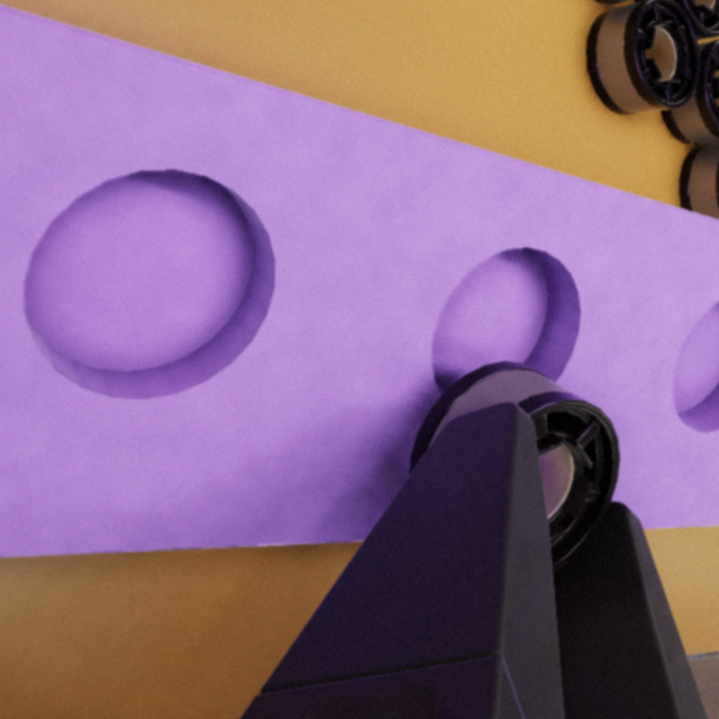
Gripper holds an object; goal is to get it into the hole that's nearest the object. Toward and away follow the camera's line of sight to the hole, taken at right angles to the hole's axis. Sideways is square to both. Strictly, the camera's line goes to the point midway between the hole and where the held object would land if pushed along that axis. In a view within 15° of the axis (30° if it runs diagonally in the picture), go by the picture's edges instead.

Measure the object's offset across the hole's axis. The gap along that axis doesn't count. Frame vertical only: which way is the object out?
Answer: Toward the bottom
